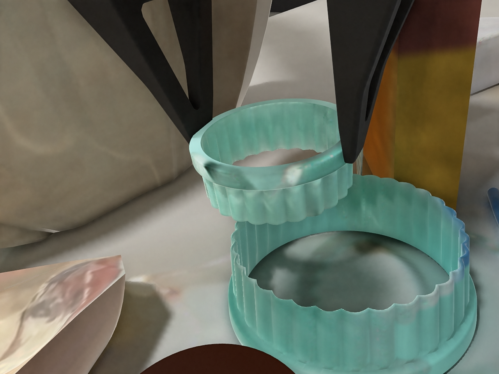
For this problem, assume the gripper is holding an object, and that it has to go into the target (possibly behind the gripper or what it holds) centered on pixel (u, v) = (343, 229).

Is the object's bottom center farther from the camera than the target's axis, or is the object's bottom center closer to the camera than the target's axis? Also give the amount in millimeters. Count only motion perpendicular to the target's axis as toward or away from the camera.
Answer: farther, 34.4 mm
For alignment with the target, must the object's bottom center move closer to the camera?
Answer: yes
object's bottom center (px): [278, 181]
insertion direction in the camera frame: [0.14, 0.85, 0.51]
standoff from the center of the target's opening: 1.6 mm
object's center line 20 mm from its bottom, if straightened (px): [273, 139]
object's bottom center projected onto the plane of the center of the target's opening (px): [279, 184]
